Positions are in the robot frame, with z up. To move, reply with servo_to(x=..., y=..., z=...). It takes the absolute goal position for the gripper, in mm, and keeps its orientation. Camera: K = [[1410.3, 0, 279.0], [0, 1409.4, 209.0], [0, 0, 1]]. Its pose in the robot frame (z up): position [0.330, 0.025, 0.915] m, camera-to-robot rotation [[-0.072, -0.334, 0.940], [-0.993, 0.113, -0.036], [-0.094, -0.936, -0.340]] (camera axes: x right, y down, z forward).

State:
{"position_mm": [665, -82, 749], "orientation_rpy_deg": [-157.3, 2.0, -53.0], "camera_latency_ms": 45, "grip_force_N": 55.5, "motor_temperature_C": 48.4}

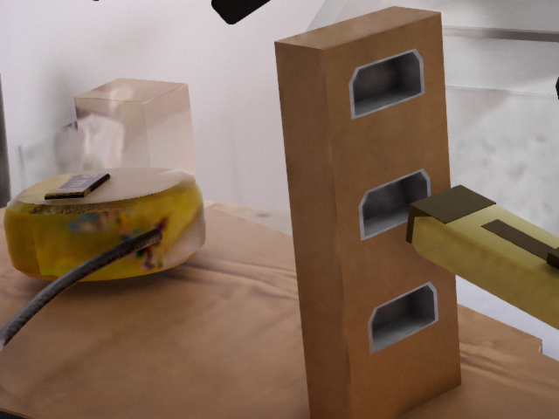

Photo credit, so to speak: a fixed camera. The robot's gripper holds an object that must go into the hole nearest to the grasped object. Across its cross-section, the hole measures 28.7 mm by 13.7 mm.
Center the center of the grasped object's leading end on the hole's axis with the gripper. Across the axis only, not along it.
servo_to(x=665, y=-82, z=749)
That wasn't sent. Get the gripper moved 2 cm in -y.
servo_to(x=665, y=-102, z=749)
